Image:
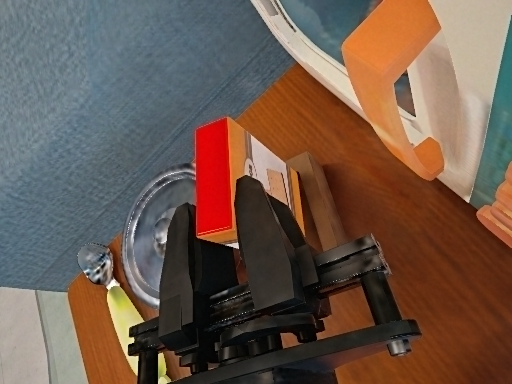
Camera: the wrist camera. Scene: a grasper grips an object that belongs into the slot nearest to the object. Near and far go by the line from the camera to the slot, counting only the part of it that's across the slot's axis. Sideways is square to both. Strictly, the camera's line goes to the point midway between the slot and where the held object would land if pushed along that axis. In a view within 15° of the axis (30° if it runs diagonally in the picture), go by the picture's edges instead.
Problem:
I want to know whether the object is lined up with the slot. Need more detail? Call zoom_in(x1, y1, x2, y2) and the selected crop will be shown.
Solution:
zoom_in(190, 180, 370, 360)
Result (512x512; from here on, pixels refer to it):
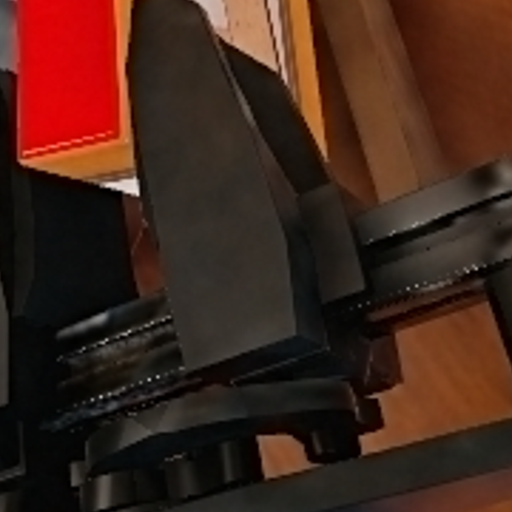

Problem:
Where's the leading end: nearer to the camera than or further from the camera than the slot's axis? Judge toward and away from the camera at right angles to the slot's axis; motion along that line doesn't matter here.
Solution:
Further

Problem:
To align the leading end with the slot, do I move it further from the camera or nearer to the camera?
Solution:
Nearer

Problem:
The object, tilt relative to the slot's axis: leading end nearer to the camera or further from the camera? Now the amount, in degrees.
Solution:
Nearer, 1°

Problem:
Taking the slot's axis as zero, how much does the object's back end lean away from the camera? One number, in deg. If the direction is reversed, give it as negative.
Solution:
1

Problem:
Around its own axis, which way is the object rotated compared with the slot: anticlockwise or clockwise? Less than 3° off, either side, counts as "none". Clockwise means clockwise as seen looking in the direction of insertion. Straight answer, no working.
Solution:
Clockwise

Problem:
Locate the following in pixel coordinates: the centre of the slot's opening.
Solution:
(295, 105)

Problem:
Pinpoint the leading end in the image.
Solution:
(280, 99)

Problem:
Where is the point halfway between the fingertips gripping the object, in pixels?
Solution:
(114, 67)

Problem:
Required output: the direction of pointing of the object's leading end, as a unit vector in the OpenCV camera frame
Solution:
[0.49, 0.27, 0.83]

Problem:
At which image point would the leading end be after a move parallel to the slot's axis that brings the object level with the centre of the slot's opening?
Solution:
(286, 102)
